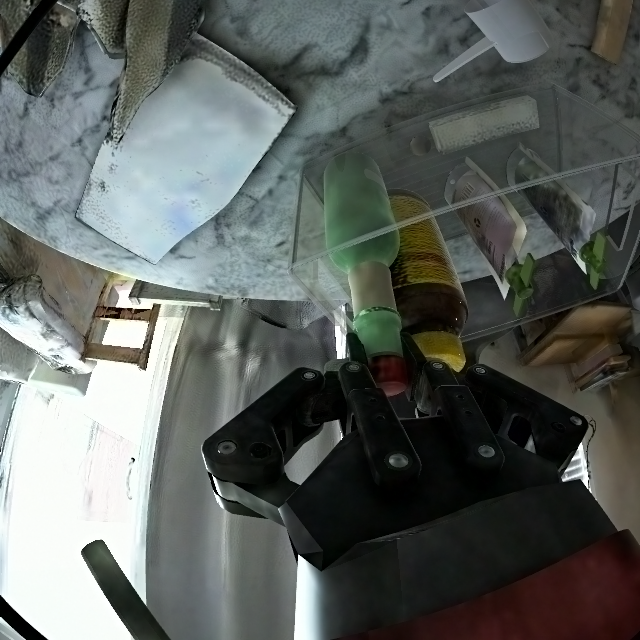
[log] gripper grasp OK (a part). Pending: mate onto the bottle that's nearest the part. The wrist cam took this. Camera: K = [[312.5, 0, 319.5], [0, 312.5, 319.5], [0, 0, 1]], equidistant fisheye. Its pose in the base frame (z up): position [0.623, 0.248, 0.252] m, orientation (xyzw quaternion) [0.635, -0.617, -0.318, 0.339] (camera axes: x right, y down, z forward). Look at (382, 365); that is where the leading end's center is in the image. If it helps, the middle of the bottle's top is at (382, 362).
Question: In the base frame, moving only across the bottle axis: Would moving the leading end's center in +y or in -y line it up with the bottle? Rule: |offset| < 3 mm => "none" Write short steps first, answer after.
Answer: Move right ≈ 0.2 mm, along [0.26, -0.97, 0.00]
Move away from the camera ≈ -2.4 mm, along [-0.97, -0.26, 0.00]
y: 0.2 × -0.97 + -2.4 × -0.26 = 0.4 mm
Final answer: none
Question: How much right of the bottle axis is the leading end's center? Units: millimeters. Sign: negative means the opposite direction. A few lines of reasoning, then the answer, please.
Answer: Leading end at (382, 365), bottle at (382, 362)
Gap along the axis ≈ 0.6 mm
Pushed straight on, it lands at (381, 364)
Its miss has a component of 0.5 px left
Scale that way ≈ 1.99 px/mm
Offset = 0.5 / 1.99 = 0.3 mm
Final answer: -0.3
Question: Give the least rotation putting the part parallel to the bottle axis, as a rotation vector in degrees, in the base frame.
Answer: [0, 1, 0]
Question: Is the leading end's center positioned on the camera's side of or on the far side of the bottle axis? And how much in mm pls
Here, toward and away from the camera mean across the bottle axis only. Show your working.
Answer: Leading end at (382, 365), bottle at (382, 362)
Gap along the axis ≈ 0.6 mm
Pushed straight on, it lands at (381, 364)
Its miss has a component of 2.1 px away from the camera
Scale that way ≈ 0.87 px/mm
Offset = 2.1 / 0.87 = 2.4 mm
Final answer: 2.4 mm to the far side
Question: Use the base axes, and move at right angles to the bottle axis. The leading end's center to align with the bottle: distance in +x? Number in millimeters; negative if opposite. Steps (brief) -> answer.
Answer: Move right ≈ 0.2 mm, along [0.26, -0.97, 0.00]
Move away from the camera ≈ -2.4 mm, along [-0.97, -0.26, 0.00]
x: 0.2 × 0.26 + -2.4 × -0.97 = 2.4 mm
Final answer: +2.4
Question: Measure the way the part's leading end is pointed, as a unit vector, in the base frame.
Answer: [0.01, 0.01, -1.00]
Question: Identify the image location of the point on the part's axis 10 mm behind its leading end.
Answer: (384, 383)
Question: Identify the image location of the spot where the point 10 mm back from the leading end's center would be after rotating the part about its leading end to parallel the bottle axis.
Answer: (384, 383)
